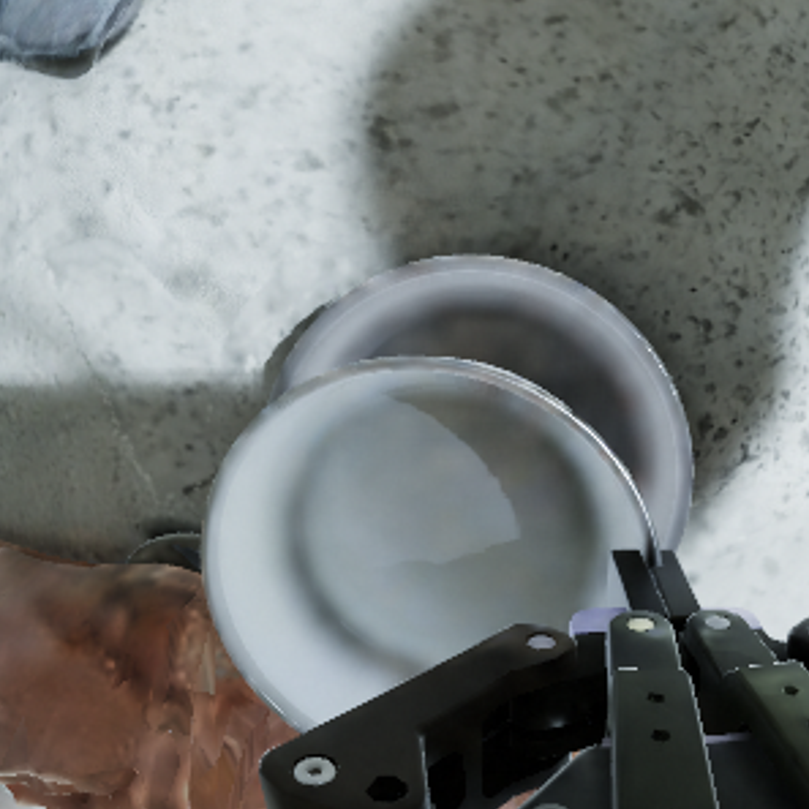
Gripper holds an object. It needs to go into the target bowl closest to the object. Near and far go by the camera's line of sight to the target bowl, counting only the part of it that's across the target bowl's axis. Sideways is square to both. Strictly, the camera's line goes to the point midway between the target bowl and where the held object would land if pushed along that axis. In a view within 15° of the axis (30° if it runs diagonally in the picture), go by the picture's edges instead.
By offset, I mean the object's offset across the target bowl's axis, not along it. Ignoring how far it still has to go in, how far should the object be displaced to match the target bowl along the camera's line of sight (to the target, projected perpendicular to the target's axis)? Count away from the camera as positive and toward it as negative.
-12.3 mm
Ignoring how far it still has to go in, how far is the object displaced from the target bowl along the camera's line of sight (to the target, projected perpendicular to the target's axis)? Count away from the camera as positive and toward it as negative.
+12.3 mm
